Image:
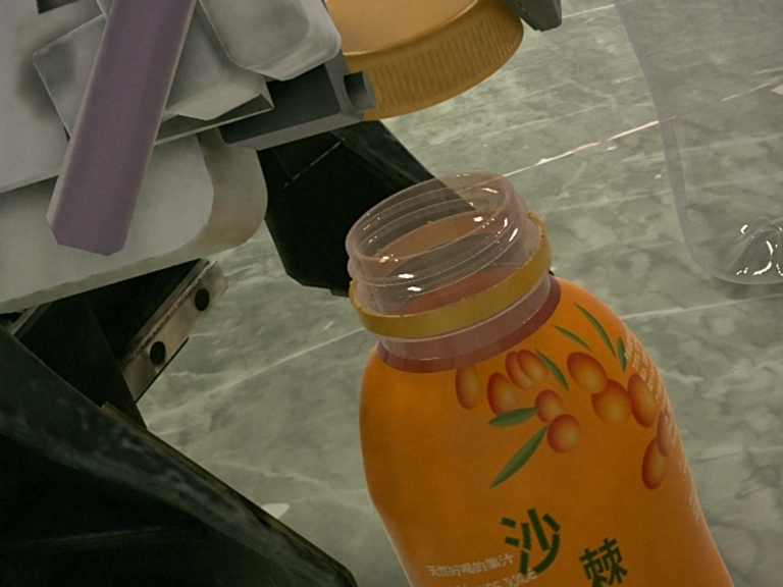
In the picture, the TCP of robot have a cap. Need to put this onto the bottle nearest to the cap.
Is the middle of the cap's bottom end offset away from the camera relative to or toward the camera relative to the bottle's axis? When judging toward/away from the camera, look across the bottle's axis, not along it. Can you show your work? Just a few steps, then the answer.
Lower end at (419, 63), bottle at (428, 214)
Gap along the axis ≈ 29.7 mm
Pushed straight on, it lands at (471, 201)
Its miss has a component of 3.3 px toward the camera
Scale that way ≈ 2.03 px/mm
Offset = 3.3 / 2.03 = 1.6 mm
=> toward
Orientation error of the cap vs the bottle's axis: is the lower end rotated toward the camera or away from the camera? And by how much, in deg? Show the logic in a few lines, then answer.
Lower end at (419, 63)
10 mm back along its center line: (402, 16)
If it were straight, that would be at (401, 14)
The difference has a component of 1.2 px toward the camera
At about 1.63 px/mm, that's 1.2 / 1.63 = 0.7 mm
Its back end leans asin(0.7 / 10) = 4° that way, so its lower end points away from the camera
=> 4 degrees away
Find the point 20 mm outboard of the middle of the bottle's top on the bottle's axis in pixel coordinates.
(393, 123)
